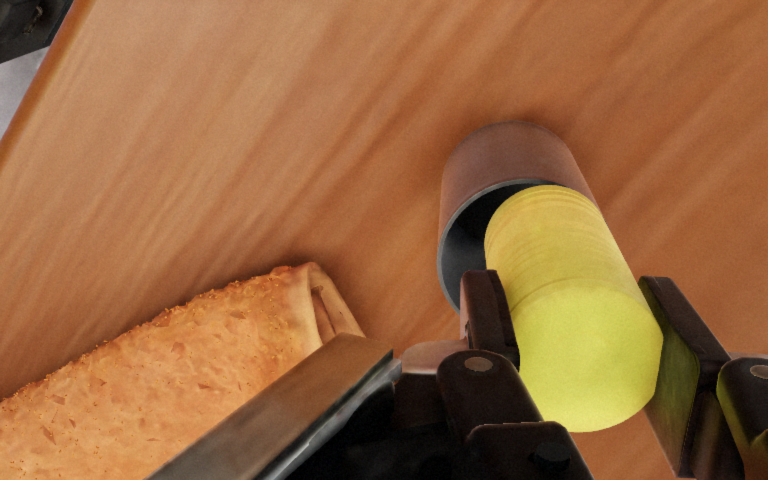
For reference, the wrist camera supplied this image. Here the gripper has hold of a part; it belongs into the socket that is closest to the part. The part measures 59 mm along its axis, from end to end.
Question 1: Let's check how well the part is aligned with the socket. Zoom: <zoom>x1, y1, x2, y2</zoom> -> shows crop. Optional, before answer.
<zoom>358, 10, 768, 420</zoom>
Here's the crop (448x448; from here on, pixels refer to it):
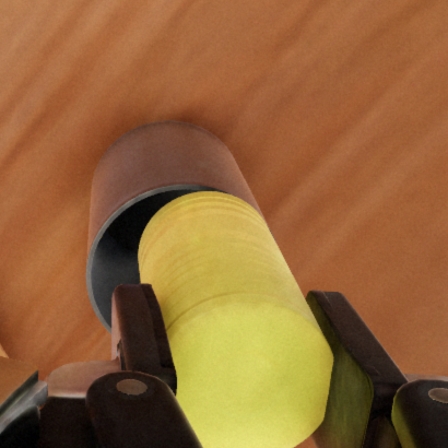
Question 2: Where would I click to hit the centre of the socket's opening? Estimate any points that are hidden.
[182, 276]
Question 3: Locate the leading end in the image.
[204, 254]
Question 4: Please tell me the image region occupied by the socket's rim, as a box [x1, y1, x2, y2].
[91, 189, 275, 357]
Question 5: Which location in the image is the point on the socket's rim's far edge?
[201, 356]
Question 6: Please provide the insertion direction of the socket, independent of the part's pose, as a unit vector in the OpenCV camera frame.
[0.08, -0.37, 0.93]
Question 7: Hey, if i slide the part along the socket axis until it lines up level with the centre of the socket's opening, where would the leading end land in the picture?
[204, 251]
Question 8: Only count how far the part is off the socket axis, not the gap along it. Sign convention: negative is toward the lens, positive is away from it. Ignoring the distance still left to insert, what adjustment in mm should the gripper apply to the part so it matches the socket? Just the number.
5
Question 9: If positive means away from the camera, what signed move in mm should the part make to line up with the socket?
+5 mm
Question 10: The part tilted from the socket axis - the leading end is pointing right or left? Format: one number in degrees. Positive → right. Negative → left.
-1
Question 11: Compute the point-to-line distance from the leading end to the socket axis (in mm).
8 mm
